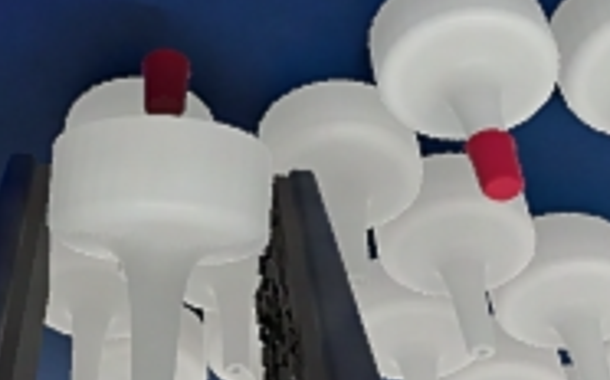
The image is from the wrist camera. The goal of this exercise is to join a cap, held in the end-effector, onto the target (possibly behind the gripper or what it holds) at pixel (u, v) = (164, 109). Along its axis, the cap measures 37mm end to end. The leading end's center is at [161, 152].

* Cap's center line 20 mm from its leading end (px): [156, 287]
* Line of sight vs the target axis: 44°
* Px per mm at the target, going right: 6.2
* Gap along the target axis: 9.6 mm
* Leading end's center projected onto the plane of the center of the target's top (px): [163, 108]
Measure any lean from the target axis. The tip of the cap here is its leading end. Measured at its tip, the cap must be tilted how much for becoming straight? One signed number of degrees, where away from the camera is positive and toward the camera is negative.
+25°
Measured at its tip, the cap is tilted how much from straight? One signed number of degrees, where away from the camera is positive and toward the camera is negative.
-25°
